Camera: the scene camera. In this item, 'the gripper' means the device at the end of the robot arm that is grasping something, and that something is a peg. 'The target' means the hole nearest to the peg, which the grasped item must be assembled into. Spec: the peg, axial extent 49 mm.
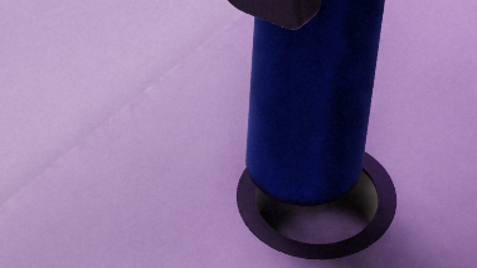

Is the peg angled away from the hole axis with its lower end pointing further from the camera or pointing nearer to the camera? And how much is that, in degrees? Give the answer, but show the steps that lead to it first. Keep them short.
Lower end at (304, 163)
20 mm back along its center line: (314, 56)
If it were straight, that would be at (313, 56)
The difference has a component of 0.1 px further from the camera
At about 5.2 px/mm, that's 0.1 / 5.2 = 0.0 mm
Its tail end leans asin(0.0 / 20) = 0° that way
=> 0°
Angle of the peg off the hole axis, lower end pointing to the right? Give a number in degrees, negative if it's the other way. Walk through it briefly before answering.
Lower end at (304, 163)
20 mm back along its center line: (314, 56)
If it were straight, that would be at (313, 56)
The difference has a component of 1.5 px to the right
At about 7.74 px/mm, that's 1.5 / 7.74 = 0.2 mm
Its tail end leans asin(0.2 / 20) = 1° that way, so its lower end points to the left
=> -1
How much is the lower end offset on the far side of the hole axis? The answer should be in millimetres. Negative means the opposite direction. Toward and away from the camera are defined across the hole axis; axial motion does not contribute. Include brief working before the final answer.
Lower end at (304, 163), hole at (317, 195)
Gap along the axis ≈ 4.3 mm
Pushed straight in, it lands at (302, 185)
Its miss has a component of 9.0 px further from the camera
Scale that way ≈ 5.42 px/mm
Offset = 9.0 / 5.42 = 1.7 mm
=> 1.7
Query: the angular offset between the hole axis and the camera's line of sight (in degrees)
42°
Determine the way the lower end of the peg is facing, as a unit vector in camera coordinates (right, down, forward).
[-0.11, 0.81, 0.58]
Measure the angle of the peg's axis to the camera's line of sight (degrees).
43°
